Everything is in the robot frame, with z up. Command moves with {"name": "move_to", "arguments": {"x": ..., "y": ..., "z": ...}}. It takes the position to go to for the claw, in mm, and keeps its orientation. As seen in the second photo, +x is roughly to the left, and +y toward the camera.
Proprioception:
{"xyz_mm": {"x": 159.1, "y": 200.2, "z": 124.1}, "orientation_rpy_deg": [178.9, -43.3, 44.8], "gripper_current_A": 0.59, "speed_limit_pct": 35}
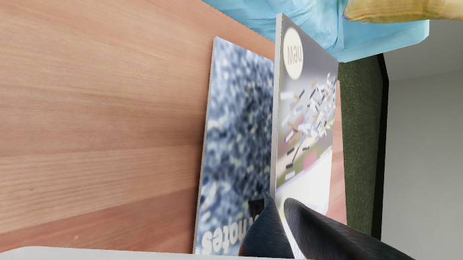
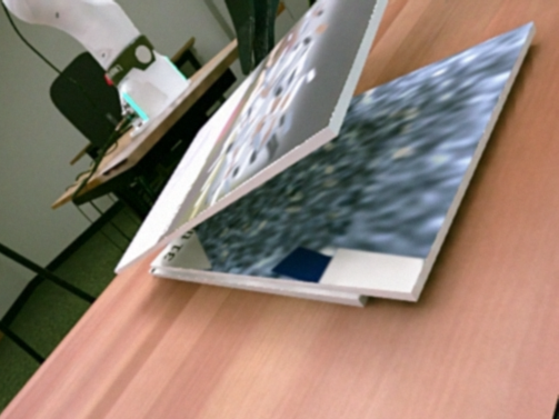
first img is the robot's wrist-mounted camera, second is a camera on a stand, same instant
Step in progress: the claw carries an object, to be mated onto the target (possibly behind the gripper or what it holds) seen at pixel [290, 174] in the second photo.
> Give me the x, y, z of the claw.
{"x": 159.1, "y": 200.2, "z": 124.1}
